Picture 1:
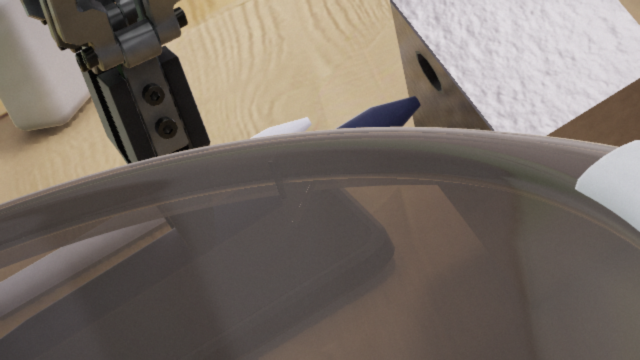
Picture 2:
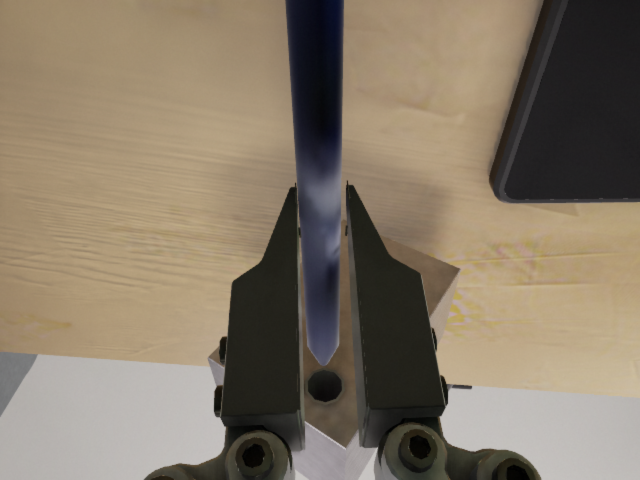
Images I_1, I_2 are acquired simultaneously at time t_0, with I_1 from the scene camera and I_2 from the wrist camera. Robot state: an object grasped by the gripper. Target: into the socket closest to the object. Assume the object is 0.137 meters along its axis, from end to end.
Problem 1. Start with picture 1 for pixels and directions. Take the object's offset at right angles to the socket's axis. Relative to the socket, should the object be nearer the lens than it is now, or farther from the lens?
Nearer

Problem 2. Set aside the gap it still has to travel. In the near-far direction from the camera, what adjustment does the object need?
Move it nearer the camera.

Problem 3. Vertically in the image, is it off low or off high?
Low
